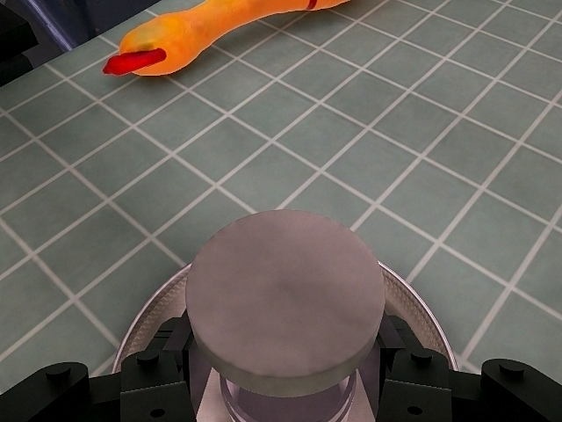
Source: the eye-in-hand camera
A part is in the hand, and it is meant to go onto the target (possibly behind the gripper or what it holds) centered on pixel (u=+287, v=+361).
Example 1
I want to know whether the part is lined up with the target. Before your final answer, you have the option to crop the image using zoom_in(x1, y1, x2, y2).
zoom_in(150, 122, 450, 422)
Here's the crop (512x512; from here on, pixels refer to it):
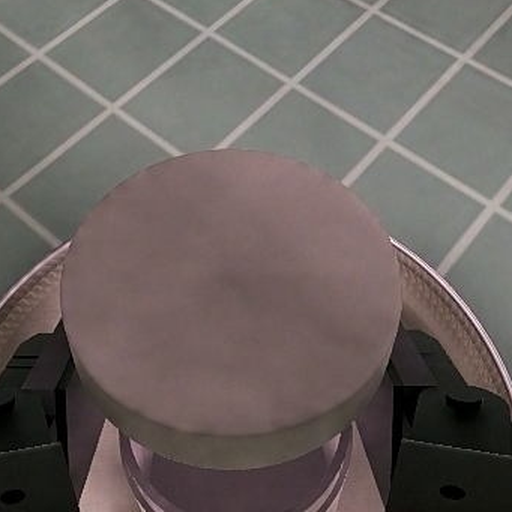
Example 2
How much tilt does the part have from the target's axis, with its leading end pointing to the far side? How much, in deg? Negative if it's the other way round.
-6
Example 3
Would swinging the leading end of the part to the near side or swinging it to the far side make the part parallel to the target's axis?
Far side
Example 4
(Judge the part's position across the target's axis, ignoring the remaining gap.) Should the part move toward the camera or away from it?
toward
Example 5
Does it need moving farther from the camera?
No.
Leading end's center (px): (230, 310)
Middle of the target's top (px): (234, 408)
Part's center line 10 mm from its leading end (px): (230, 276)
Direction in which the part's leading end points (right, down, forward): [0.01, 0.69, 0.73]
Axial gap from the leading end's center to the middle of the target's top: 32.7 mm
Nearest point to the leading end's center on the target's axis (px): (230, 335)
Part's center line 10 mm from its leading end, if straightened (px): (229, 281)
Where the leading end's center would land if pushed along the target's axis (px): (234, 386)
